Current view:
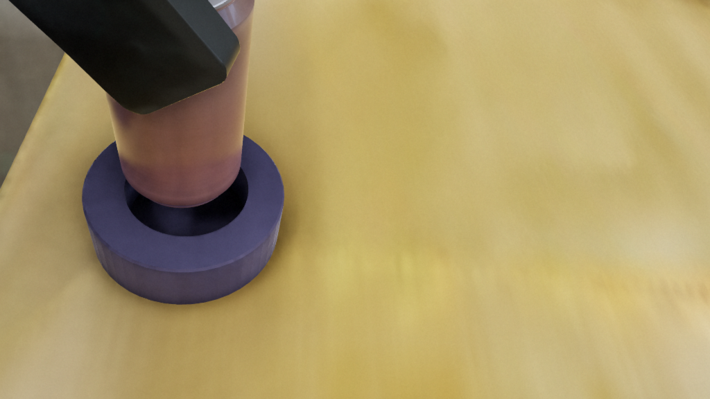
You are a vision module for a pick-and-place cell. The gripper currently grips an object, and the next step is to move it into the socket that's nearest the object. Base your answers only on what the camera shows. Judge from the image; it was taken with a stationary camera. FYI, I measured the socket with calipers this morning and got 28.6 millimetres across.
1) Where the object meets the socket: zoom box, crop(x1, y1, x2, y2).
crop(60, 60, 280, 280)
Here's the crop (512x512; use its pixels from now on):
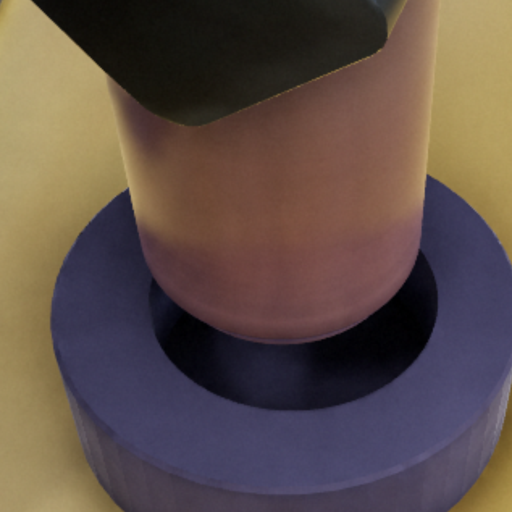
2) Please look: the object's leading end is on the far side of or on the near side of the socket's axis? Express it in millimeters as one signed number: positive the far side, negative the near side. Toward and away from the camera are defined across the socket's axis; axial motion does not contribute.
5
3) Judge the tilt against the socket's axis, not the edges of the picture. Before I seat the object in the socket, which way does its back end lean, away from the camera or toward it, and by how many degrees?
Toward the camera, by 4 degrees.
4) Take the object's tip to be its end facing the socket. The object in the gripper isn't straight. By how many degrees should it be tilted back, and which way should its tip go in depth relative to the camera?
4°, tip toward the camera
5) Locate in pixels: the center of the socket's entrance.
[297, 295]
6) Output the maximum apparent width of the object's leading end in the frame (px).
247 px
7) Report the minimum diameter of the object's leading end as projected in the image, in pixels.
188 px
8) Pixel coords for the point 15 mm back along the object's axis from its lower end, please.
[280, 156]
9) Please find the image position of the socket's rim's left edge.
[148, 299]
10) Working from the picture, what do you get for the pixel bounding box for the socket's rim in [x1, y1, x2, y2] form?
[148, 194, 437, 410]
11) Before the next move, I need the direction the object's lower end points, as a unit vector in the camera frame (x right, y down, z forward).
[-0.22, 0.55, 0.80]
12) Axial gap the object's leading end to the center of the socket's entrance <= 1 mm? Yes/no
yes
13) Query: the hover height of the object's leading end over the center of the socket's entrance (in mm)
1 mm
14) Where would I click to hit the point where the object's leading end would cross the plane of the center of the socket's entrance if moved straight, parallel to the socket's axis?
[286, 255]
